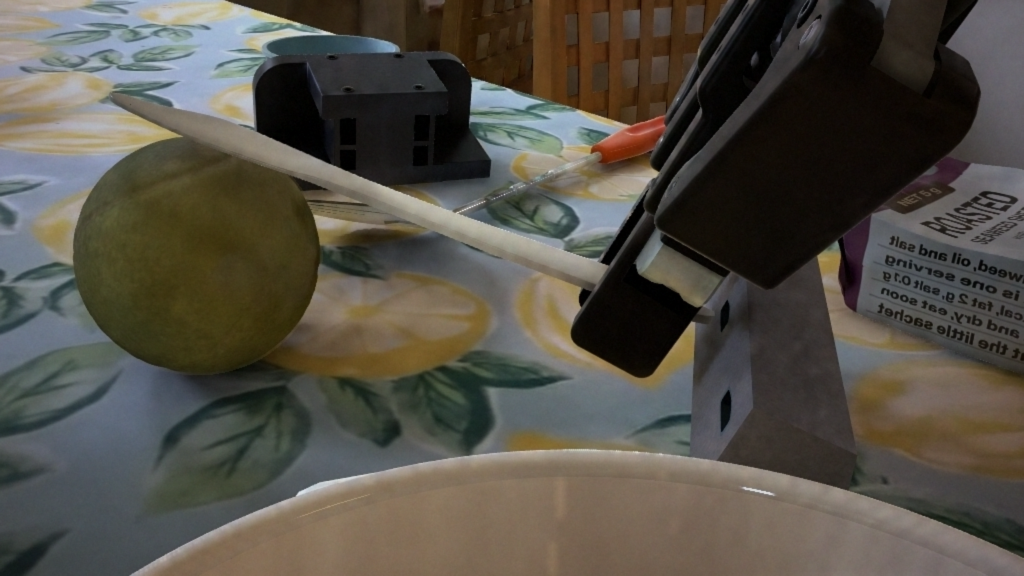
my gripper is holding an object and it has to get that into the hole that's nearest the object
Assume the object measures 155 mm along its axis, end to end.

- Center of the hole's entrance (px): [724, 314]
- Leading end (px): [712, 318]
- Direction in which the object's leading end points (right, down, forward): [0.94, 0.35, -0.03]
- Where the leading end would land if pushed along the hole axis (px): [719, 321]
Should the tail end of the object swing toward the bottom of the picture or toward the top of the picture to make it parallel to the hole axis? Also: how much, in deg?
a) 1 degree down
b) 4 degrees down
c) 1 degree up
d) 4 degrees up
d
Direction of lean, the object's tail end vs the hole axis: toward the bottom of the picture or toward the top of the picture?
Down
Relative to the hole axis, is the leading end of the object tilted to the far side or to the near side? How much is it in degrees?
Near side, 3 degrees
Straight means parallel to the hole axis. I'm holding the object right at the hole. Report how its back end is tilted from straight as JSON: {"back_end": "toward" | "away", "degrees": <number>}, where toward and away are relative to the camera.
{"back_end": "away", "degrees": 3}
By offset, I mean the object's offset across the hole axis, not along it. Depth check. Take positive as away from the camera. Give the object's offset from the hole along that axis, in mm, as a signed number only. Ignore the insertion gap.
+1.6
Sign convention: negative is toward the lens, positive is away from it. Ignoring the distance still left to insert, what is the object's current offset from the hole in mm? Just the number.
1.6
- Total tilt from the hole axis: 5 degrees
